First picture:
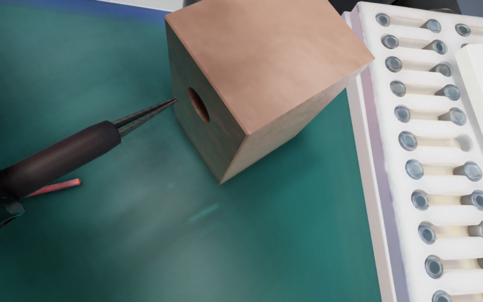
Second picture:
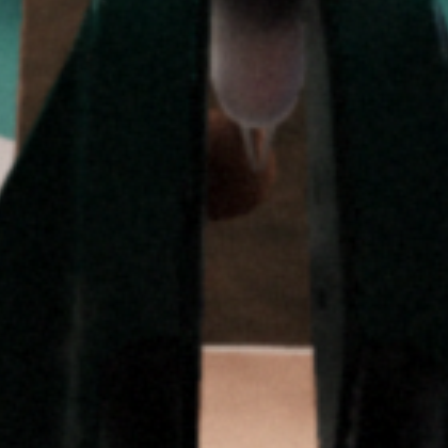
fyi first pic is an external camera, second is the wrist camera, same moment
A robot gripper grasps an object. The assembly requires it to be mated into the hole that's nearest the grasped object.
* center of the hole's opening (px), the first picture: (198, 105)
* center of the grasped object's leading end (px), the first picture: (177, 98)
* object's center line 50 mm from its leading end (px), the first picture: (15, 182)
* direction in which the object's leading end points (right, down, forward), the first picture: [0.73, -0.51, 0.45]
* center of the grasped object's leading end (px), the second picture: (257, 167)
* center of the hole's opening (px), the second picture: (213, 164)
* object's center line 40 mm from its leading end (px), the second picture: (258, 22)
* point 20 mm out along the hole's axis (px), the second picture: (224, 75)
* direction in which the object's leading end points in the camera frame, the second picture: [0.06, 0.32, 0.95]
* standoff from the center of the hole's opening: 5.8 mm
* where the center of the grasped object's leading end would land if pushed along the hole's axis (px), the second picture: (253, 190)
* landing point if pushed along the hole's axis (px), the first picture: (191, 91)
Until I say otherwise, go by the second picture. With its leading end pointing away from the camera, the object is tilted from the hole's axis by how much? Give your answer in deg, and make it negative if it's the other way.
8.9
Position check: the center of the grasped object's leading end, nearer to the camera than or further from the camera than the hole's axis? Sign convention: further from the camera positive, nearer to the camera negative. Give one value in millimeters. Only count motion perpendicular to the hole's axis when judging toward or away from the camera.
-2.6
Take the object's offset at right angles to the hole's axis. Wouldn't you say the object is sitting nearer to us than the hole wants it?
Yes
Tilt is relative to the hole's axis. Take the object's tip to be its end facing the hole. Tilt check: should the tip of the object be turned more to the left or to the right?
left
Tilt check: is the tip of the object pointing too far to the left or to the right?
right
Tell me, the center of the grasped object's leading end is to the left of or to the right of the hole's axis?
right
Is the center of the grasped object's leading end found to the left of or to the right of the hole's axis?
right
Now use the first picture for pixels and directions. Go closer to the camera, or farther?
Farther.
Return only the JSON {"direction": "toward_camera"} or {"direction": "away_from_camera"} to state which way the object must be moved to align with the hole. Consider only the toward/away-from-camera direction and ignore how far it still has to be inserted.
{"direction": "away_from_camera"}
